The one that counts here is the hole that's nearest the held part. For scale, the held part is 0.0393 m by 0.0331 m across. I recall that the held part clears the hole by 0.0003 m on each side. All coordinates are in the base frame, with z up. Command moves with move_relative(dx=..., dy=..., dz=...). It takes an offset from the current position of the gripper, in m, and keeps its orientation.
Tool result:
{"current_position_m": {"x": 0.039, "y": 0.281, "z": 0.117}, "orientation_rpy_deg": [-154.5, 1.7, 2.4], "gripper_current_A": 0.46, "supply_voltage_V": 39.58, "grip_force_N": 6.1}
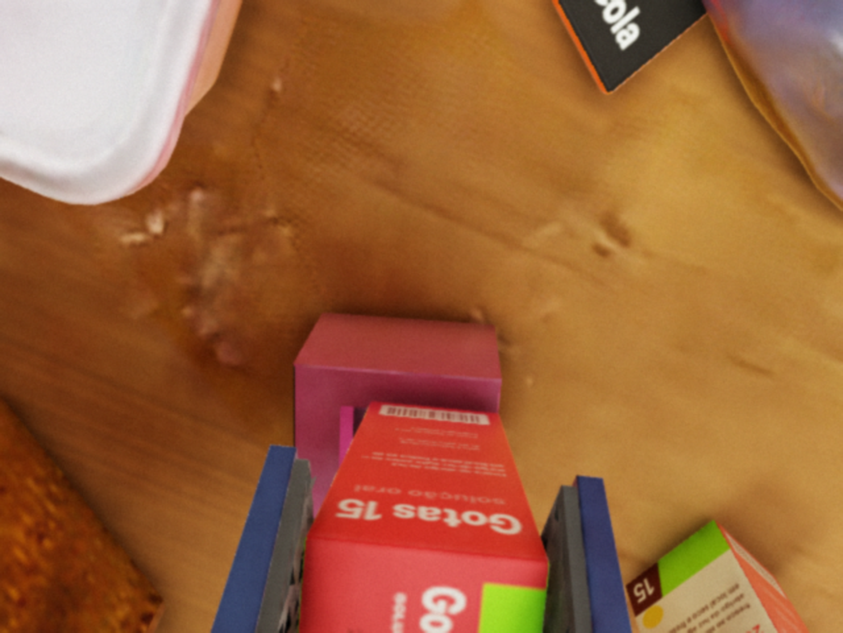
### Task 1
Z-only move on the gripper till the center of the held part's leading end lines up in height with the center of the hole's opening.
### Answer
move_relative(dx=0.000, dy=0.000, dz=-0.007)
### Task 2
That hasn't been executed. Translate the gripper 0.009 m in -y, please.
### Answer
move_relative(dx=0.000, dy=-0.009, dz=0.000)
